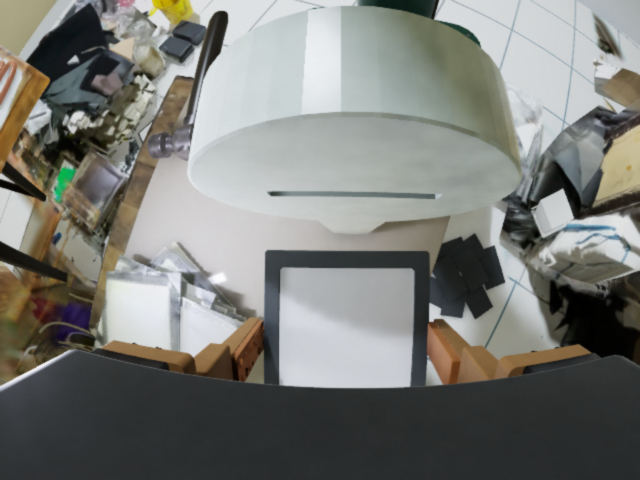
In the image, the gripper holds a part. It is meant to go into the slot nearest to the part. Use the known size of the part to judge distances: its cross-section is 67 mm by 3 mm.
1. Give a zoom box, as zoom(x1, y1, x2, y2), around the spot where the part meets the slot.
zoom(180, 130, 530, 480)
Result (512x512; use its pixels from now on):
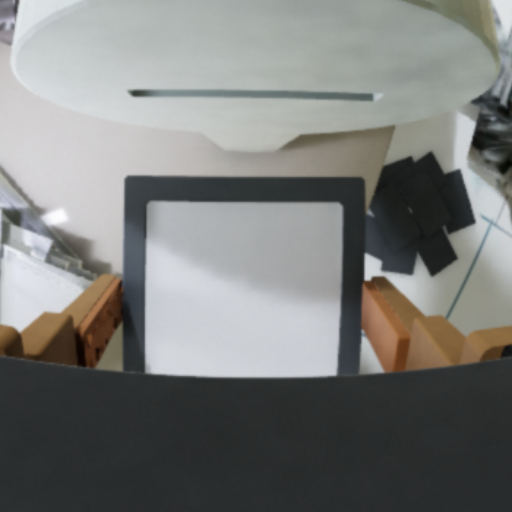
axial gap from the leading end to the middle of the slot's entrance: 23 mm
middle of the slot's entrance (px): x=255, y=94
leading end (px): x=245, y=176
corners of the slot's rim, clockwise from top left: x=126, y=89, x=383, y=94, x=375, y=101, x=132, y=97
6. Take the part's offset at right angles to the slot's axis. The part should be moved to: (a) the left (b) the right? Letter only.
b
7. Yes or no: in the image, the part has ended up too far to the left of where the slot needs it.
Yes
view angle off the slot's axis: 75°
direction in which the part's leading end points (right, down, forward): [0.02, -0.99, 0.12]
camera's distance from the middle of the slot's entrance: 13.1 cm
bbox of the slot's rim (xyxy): [126, 89, 383, 101]
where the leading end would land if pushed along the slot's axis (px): x=246, y=94
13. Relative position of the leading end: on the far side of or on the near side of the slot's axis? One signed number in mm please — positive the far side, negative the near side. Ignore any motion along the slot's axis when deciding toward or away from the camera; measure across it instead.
0
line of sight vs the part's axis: 85°
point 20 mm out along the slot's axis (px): x=254, y=164
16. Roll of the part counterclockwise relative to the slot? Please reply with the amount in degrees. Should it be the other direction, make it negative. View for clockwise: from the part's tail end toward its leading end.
0
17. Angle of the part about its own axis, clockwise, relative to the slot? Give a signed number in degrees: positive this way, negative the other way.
0
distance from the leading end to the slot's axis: 3 mm
